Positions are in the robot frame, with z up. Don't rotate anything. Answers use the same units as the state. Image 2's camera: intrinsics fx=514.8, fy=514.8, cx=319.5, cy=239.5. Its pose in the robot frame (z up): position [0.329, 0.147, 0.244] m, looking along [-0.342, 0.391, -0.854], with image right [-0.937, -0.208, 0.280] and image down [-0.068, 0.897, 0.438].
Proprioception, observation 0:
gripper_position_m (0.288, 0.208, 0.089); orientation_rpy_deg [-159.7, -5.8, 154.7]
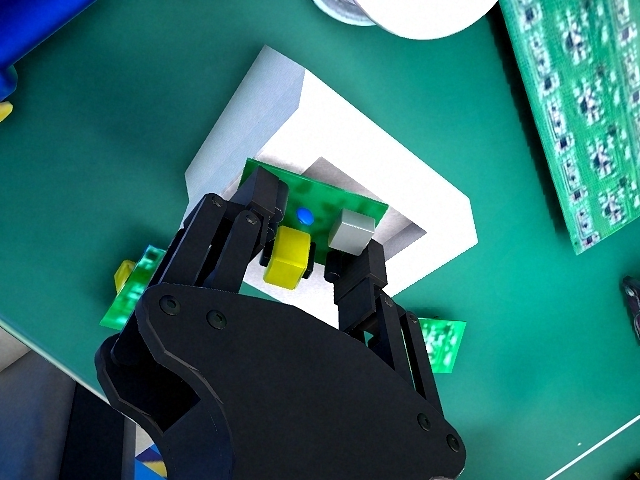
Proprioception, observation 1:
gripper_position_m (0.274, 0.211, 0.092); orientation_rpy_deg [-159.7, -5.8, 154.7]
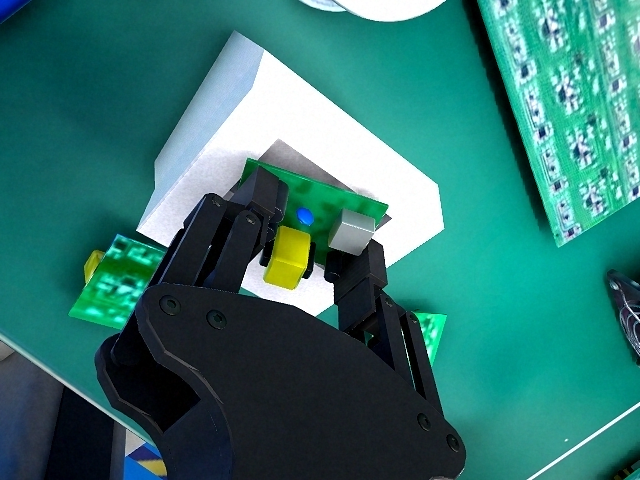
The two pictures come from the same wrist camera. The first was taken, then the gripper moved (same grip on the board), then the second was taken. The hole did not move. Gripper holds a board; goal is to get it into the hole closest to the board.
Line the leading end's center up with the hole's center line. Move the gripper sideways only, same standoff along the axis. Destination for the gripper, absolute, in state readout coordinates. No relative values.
(0.274, 0.211, 0.092)
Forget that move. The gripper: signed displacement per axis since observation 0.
(-0.014, 0.003, 0.003)
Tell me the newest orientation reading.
[-159.7, -5.8, 154.7]
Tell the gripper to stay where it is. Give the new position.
(0.274, 0.211, 0.092)
